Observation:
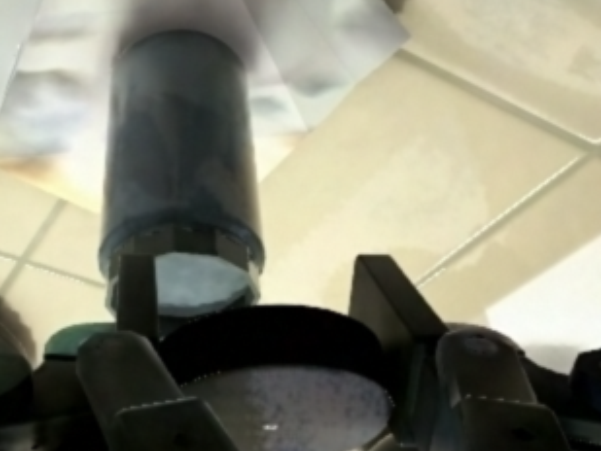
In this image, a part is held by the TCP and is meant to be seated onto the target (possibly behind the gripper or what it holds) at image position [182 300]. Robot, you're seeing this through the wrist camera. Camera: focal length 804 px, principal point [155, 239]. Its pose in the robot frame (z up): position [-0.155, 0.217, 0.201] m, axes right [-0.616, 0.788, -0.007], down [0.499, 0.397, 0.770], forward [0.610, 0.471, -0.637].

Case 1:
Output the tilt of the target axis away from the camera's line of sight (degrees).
55
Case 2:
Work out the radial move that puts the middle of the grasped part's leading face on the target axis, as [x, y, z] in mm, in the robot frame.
[31.4, 6.4, 0.0]
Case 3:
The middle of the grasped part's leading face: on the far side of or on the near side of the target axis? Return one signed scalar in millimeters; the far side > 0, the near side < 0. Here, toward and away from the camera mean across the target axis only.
-27.3
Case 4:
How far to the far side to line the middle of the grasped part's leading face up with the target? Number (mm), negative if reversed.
27.3
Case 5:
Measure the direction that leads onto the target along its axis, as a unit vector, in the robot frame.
[0.00, 0.00, -1.00]
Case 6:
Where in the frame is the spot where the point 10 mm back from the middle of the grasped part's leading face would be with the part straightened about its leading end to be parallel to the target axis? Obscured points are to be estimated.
[268, 412]
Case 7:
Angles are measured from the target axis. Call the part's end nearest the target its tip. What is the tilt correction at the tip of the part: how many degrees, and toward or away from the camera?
3° away from the camera
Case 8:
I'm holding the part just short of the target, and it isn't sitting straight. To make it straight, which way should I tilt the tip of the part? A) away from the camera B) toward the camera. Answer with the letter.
A
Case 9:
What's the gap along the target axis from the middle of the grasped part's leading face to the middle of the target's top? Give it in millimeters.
35.0 mm
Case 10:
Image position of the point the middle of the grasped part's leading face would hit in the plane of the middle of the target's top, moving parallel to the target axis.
[251, 225]
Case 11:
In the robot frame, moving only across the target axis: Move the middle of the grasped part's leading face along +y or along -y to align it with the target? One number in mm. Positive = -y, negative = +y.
-6.4
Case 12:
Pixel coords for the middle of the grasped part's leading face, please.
[263, 364]
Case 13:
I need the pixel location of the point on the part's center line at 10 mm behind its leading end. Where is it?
[268, 413]
